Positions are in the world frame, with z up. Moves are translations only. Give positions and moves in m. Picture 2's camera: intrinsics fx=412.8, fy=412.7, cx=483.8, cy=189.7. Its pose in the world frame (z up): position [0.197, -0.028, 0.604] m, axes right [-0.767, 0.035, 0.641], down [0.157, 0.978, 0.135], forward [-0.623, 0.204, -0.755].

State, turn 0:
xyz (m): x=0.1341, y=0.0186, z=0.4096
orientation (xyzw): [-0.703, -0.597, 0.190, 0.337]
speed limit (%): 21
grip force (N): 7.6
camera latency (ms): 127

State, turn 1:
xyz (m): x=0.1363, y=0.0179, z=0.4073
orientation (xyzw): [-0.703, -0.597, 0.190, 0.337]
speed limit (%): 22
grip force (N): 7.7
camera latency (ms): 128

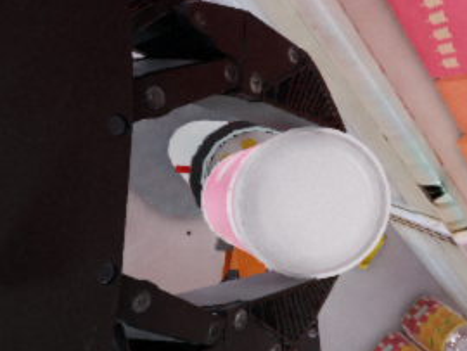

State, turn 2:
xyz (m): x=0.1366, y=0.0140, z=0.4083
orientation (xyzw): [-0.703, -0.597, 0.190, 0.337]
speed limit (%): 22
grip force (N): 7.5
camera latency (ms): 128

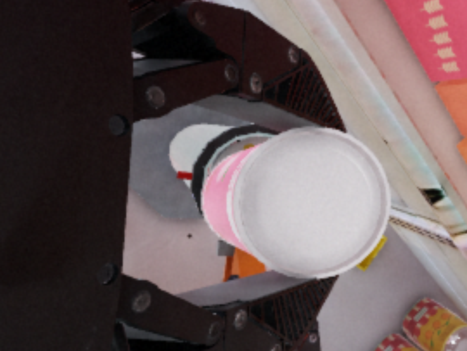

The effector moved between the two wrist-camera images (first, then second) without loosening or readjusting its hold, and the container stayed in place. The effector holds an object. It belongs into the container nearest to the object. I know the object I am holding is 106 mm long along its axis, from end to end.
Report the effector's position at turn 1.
x=0.1363, y=0.0179, z=0.4073

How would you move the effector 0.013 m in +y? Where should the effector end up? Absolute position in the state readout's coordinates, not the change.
x=0.1366, y=0.0270, z=0.4083
